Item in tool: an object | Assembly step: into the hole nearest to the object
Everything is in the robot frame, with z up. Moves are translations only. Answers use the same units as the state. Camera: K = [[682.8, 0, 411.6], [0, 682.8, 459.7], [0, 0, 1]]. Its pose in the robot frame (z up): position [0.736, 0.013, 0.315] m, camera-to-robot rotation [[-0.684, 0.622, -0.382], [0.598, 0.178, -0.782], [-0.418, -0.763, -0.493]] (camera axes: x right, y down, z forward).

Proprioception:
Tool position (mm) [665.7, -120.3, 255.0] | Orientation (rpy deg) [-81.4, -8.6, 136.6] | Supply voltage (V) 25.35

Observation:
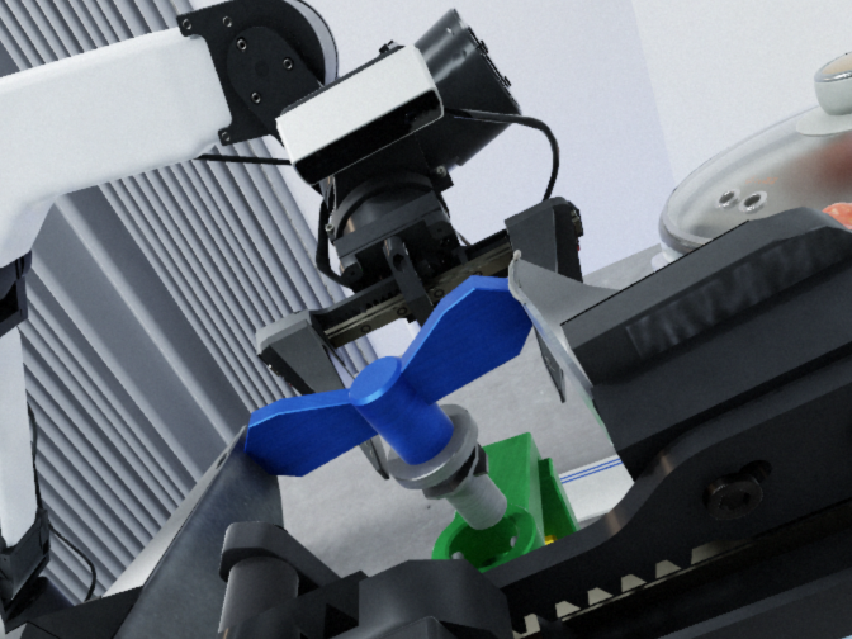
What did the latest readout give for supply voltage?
25.35 V
